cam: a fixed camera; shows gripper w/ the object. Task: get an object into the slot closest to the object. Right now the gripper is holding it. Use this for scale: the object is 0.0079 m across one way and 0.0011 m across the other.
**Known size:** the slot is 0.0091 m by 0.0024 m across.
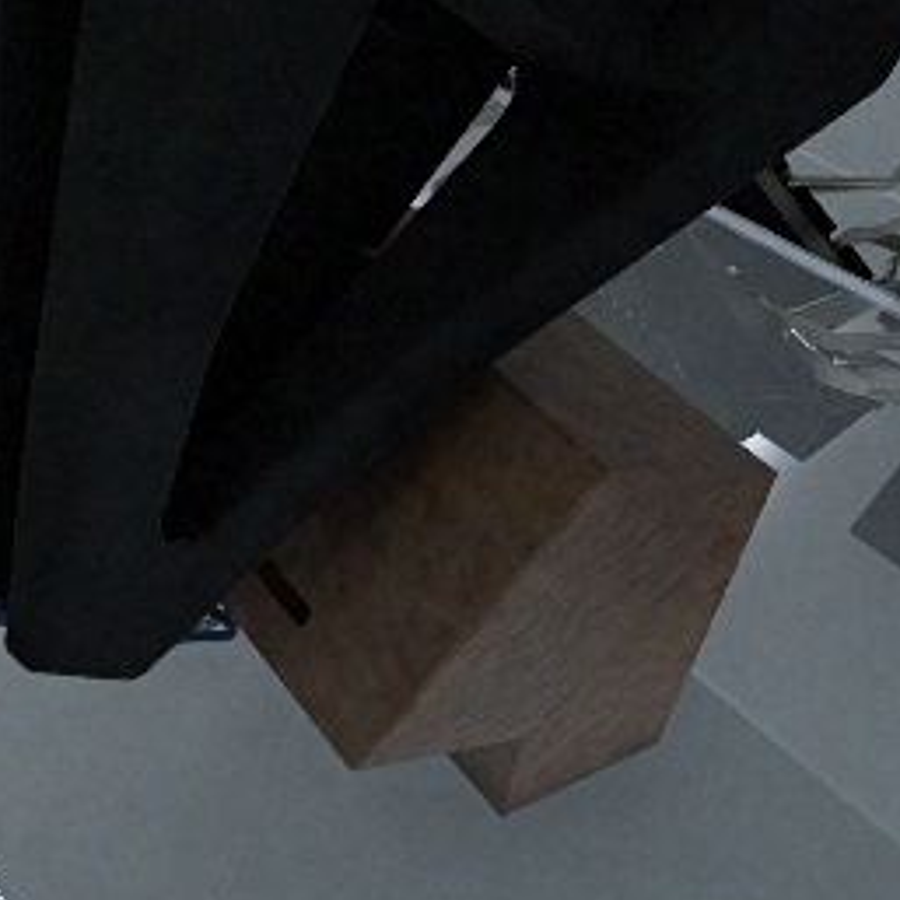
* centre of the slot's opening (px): (280, 588)
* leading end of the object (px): (227, 617)
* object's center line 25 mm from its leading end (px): (30, 620)
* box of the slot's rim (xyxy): [251, 551, 310, 626]
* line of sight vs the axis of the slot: 42°
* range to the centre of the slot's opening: 12.6 cm
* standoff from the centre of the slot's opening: 4.3 mm
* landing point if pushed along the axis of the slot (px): (257, 615)

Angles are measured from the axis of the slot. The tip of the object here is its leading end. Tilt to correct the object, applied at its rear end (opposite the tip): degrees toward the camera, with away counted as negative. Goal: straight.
-2°

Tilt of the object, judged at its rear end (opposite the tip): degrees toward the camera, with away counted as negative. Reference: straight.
2°

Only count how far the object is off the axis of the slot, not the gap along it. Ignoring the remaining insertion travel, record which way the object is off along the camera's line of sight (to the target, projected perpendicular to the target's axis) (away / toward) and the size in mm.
Away, 3.3 mm

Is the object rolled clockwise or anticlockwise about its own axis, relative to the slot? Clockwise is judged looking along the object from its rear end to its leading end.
anticlockwise

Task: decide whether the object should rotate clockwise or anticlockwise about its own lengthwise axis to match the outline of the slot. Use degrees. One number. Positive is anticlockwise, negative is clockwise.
-14
